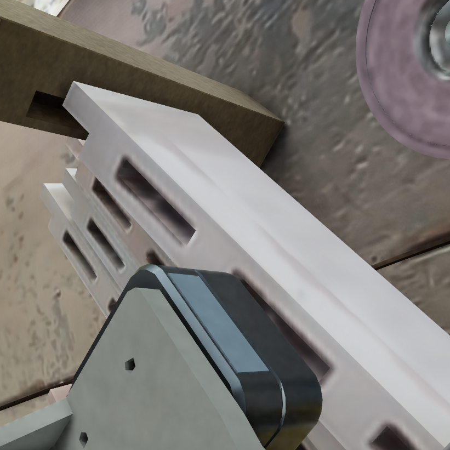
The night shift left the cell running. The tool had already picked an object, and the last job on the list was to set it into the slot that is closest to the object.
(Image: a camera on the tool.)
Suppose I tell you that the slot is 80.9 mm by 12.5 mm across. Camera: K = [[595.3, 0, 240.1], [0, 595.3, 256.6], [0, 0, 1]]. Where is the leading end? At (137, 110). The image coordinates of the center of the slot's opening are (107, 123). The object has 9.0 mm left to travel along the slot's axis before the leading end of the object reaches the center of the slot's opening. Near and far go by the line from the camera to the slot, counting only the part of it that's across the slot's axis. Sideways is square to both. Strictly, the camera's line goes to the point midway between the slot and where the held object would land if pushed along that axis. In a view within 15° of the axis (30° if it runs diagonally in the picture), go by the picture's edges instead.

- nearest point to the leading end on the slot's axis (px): (116, 132)
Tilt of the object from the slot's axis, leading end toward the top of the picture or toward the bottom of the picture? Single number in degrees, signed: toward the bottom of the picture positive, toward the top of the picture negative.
-1.0
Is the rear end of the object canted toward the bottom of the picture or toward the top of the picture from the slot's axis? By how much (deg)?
down, 1.0°
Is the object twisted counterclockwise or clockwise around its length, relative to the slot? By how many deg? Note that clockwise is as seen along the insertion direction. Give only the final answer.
counterclockwise, 0.6°
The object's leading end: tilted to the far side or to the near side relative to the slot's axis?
near side
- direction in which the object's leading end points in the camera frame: [-0.64, -0.63, 0.44]
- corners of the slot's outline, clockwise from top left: (36, 90), (173, 129), (163, 150), (25, 116)
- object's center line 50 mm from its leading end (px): (202, 171)
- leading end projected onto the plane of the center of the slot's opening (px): (127, 101)
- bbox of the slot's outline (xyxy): [25, 90, 173, 150]
